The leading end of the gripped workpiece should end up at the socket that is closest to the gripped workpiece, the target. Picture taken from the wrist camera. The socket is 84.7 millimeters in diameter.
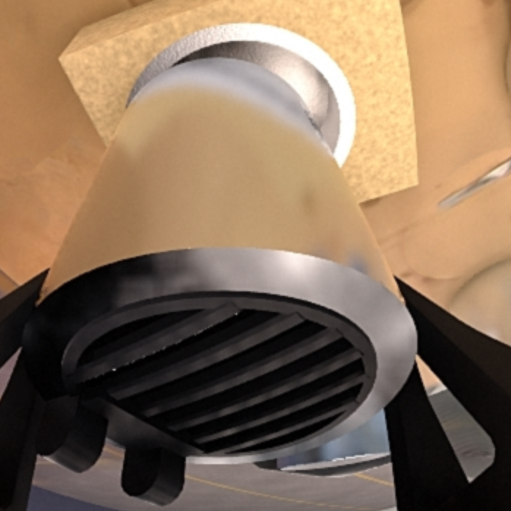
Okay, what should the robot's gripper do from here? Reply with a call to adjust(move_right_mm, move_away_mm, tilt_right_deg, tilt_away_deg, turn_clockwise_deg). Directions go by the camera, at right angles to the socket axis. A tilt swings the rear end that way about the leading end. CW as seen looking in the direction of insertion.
adjust(10.3, -4.6, -1, 9, 0)
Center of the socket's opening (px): (241, 136)
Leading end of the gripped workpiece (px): (217, 156)
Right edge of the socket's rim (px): (340, 130)
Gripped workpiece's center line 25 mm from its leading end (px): (217, 188)
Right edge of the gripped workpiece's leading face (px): (317, 150)
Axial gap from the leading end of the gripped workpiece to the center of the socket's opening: 7.2 mm
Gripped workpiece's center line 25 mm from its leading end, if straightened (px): (217, 197)
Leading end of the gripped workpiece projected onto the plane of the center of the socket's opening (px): (217, 146)
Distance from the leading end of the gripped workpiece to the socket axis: 11.3 mm
